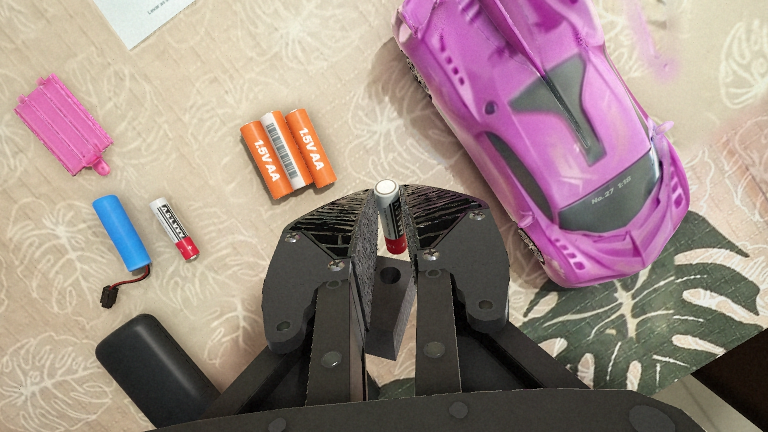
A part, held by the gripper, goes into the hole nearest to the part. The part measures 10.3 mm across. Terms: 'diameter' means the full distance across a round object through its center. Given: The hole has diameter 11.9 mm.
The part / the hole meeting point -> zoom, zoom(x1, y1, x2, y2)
zoom(340, 190, 470, 320)
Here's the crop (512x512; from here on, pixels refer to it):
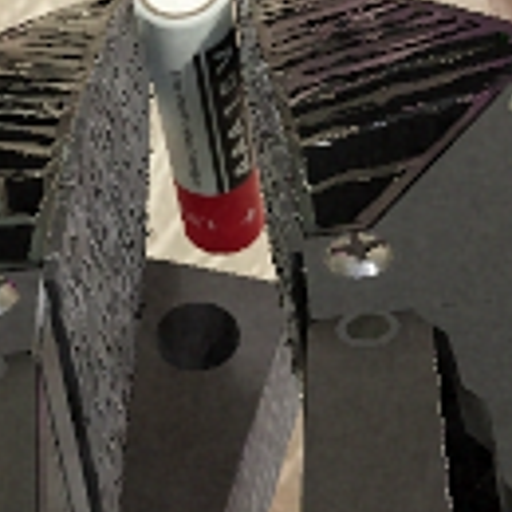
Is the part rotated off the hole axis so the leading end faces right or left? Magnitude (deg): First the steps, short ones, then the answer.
Leading end at [225, 228]
30 mm back along its center line: [196, 74]
If it were straight, that would be at [213, 54]
The difference has a component of 18.4 px left
At about 8.89 px/mm, that's 18.4 / 8.89 = 2.1 mm
Its back end leans asin(2.1 / 30) = 4° that way, so its leading end points right
Final answer: right, 4°
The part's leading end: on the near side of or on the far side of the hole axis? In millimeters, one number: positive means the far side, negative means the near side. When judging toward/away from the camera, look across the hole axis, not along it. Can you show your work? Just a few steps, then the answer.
Leading end at [225, 228], hole at [197, 335]
Gap along the axis ≈ 25.8 mm
Pushed straight in, it lands at [234, 351]
Its miss has a component of 18.8 px to the near side
Scale that way ≈ 5.85 px/mm
Offset = 18.8 / 5.85 = 3.2 mm
Final answer: -3.2
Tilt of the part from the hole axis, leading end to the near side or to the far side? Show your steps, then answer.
If it were straight, the part would be seen about 41° from end-on
It's seen about 36° from end-on
Its back end leans 41 - 36 = 5° to the near side, so its leading end points to the far side
Final answer: far side
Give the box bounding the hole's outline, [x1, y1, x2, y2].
[154, 302, 239, 371]
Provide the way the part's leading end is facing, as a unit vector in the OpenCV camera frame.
[0.13, 0.63, 0.76]
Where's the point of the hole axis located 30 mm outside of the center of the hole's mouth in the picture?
[183, 190]
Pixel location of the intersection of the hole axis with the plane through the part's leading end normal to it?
[185, 212]
